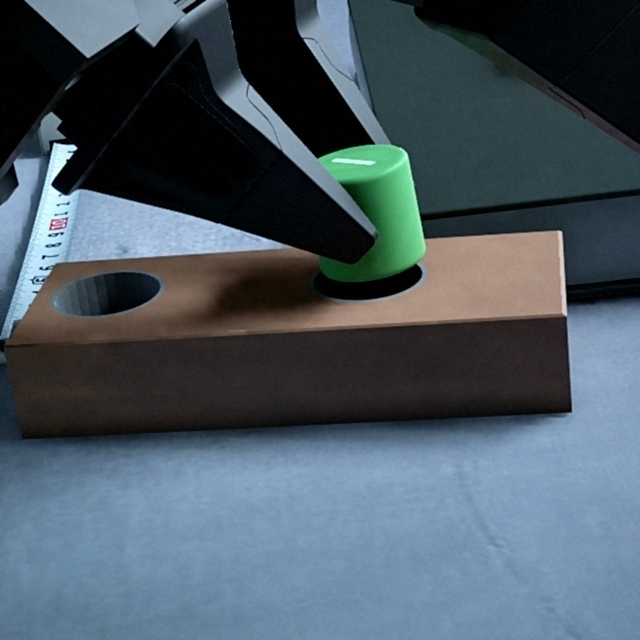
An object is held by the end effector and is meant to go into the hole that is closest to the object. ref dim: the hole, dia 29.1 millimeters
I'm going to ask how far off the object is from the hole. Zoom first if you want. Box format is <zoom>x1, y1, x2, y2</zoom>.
<zoom>240, 100, 480, 340</zoom>
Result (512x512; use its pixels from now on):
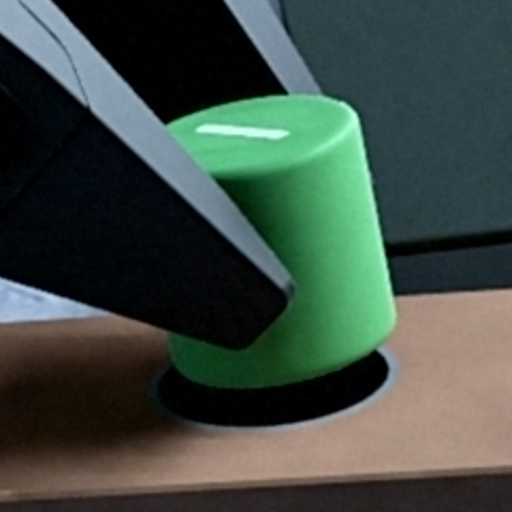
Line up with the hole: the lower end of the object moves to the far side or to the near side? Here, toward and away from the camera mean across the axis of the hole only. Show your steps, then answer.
Lower end at [285, 345], hole at [272, 379]
Gap along the axis ≈ 3.3 mm
Pushed straight in, it lands at [288, 370]
Its miss has a component of 7.3 px to the far side
Scale that way ≈ 3.13 px/mm
Offset = 7.3 / 3.13 = 2.3 mm
Answer: near side
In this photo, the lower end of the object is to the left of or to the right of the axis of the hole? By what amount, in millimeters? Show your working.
Lower end at [285, 345], hole at [272, 379]
Gap along the axis ≈ 3.3 mm
Pushed straight in, it lands at [288, 370]
Its miss has a component of 16.0 px right
Scale that way ≈ 8.02 px/mm
Offset = 16.0 / 8.02 = 2.0 mm
Answer: right, 2.0 mm
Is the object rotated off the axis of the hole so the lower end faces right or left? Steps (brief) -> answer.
Lower end at [285, 345]
20 mm back along its center line: [254, 196]
If it were straight, that would be at [269, 195]
The difference has a component of 14.8 px left
At about 8.16 px/mm, that's 14.8 / 8.16 = 1.8 mm
Its top leans asin(1.8 / 20) = 5° that way, so its lower end points right
Answer: right
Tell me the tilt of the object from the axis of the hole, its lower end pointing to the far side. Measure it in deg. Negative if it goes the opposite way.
-2
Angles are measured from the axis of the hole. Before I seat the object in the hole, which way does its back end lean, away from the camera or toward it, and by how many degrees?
Away from the camera, by 2 degrees.
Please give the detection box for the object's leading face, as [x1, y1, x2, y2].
[174, 300, 397, 392]
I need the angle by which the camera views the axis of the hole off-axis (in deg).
67°
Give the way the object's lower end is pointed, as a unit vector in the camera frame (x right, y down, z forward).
[0.20, 0.90, 0.38]
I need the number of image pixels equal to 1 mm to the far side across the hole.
3.1
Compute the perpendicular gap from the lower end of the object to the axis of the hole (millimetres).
3.1 mm
